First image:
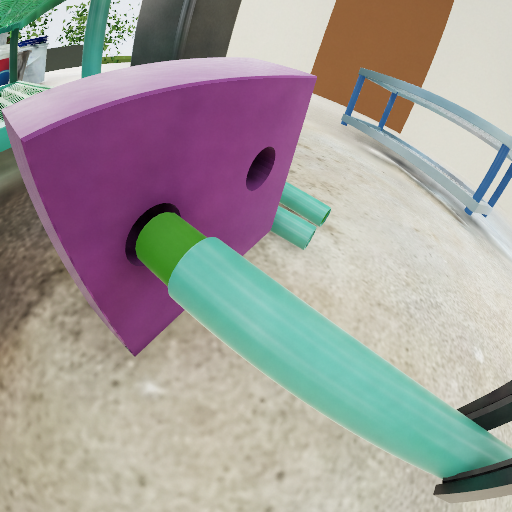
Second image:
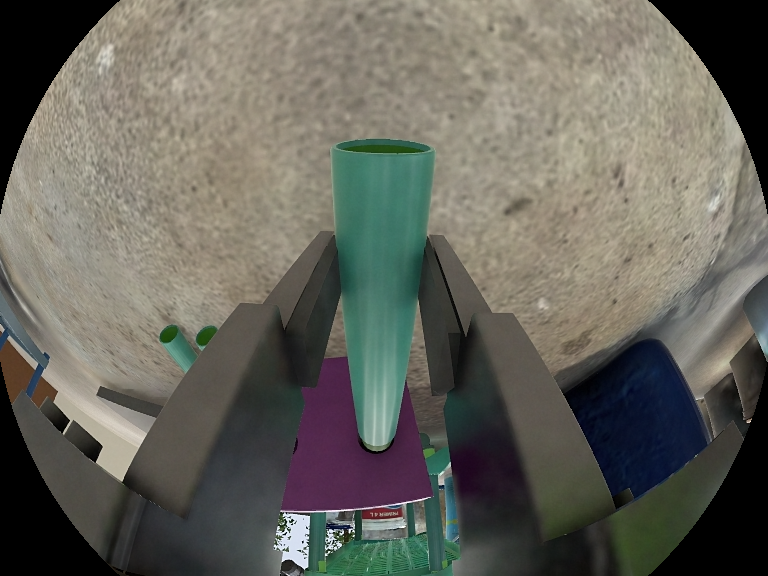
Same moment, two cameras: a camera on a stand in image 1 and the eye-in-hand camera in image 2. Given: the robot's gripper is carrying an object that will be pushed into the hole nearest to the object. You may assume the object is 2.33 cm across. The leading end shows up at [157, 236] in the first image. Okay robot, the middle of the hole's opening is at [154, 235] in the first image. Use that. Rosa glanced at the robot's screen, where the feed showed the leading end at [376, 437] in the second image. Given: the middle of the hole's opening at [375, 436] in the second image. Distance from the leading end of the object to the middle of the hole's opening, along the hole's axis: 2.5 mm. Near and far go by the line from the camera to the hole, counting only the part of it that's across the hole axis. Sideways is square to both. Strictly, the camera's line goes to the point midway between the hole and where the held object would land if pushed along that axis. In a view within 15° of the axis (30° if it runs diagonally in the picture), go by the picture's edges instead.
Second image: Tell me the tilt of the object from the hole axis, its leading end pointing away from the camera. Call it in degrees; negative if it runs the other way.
-3

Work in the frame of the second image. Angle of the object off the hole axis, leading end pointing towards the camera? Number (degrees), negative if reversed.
+3

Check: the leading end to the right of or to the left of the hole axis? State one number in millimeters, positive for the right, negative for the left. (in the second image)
+0.7

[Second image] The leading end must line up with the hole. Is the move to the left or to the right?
left

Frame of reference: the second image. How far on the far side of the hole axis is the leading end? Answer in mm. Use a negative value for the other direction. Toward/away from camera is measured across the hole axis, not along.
-1.7

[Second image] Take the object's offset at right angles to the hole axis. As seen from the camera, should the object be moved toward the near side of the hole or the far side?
far
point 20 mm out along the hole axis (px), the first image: [194, 267]
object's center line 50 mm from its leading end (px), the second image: [377, 407]
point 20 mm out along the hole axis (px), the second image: [375, 427]
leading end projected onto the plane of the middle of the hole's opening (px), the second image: [376, 438]
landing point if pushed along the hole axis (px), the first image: [153, 232]
